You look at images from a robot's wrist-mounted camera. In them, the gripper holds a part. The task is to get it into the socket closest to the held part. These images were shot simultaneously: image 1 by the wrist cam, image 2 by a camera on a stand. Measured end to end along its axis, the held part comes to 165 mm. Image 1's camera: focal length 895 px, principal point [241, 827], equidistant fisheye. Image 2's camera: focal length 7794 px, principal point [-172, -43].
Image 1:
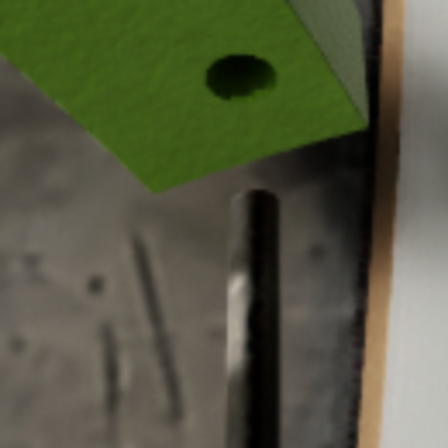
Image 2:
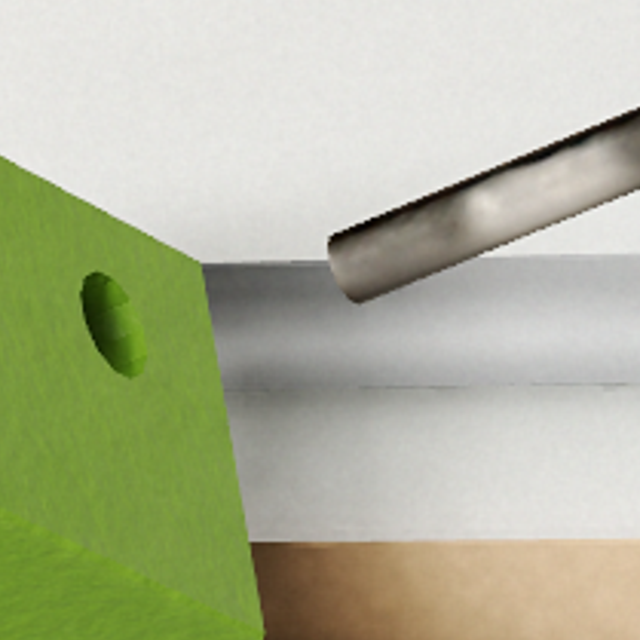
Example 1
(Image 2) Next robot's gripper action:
Move the part 4.0 mm toward the top of the picture and 5.4 mm to the near side. Then slide it straight in.
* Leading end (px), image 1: [255, 204]
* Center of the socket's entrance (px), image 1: [241, 78]
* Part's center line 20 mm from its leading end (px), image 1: [253, 318]
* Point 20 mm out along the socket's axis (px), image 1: [237, 169]
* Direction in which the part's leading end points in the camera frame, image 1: [0.01, -1.00, -0.01]
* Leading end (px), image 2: [347, 268]
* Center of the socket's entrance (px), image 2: [114, 324]
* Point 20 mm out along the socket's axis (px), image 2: [295, 243]
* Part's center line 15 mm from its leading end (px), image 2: [489, 210]
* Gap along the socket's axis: 21.1 mm
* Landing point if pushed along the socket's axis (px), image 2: [156, 353]
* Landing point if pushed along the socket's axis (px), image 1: [257, 107]
